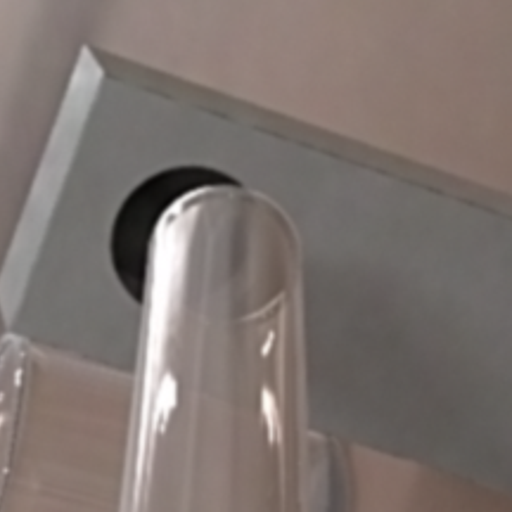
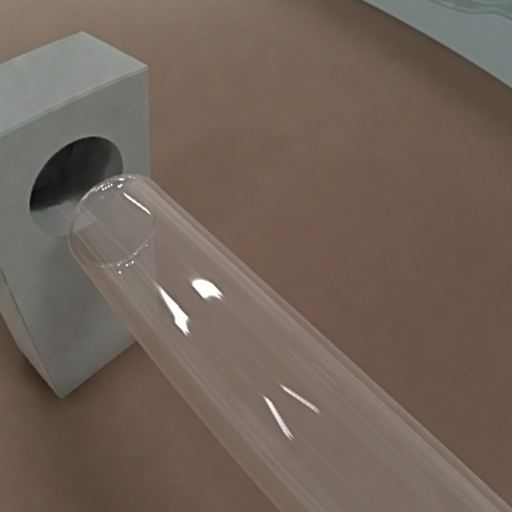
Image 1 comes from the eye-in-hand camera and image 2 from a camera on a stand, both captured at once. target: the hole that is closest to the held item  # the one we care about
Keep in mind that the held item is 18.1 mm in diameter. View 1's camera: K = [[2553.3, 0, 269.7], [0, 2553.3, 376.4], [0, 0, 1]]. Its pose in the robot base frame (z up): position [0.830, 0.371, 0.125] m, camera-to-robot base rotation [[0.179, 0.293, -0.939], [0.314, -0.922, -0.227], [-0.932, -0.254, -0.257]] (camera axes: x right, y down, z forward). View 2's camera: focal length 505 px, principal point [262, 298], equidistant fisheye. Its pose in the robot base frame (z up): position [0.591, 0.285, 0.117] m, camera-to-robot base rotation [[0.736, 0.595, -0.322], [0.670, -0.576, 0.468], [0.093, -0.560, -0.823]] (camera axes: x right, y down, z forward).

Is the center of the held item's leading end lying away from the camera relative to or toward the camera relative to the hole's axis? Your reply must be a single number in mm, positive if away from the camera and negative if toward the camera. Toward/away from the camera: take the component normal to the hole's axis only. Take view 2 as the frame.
3.1
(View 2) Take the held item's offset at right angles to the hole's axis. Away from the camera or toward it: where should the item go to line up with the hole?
Toward it
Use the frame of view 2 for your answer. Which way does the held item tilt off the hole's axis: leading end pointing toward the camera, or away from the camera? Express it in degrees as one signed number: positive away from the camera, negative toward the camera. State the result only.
11
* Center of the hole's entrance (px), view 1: [188, 242]
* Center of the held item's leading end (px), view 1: [225, 257]
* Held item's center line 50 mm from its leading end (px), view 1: [218, 428]
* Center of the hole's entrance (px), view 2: [78, 188]
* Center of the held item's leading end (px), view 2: [116, 222]
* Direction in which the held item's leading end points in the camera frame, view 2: [-0.64, -0.59, 0.50]
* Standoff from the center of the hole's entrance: 8.8 mm
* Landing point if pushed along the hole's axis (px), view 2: [86, 195]
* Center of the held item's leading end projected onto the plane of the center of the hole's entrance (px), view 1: [213, 239]
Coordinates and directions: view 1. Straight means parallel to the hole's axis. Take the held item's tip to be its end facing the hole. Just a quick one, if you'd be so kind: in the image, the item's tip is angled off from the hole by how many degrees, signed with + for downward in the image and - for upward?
-5°
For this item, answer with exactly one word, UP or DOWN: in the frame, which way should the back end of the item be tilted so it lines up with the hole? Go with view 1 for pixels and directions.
UP
